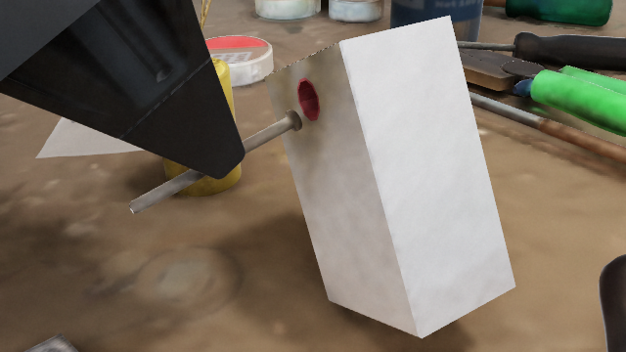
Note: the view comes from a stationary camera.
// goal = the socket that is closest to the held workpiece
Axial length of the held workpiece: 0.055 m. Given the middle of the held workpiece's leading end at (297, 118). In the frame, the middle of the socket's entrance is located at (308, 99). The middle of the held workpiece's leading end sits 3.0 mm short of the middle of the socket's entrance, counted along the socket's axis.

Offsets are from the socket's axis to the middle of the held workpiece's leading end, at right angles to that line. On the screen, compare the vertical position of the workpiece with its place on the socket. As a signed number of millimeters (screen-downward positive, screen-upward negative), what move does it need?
-4.4 mm
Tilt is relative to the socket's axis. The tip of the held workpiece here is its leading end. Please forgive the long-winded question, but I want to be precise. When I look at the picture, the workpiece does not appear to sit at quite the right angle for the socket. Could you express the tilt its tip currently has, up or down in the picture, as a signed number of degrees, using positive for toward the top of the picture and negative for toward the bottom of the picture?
+11°
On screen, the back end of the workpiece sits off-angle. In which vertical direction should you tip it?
Up
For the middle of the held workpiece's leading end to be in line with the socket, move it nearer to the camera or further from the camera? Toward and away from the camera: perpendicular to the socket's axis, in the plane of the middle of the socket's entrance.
nearer
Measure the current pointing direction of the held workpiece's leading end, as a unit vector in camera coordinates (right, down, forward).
[0.79, -0.48, 0.39]
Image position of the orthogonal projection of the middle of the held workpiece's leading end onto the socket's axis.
(299, 102)
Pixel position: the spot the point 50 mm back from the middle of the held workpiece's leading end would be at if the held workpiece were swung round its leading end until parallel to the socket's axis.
(134, 166)
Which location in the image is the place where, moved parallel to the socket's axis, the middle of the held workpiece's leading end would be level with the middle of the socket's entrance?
(306, 115)
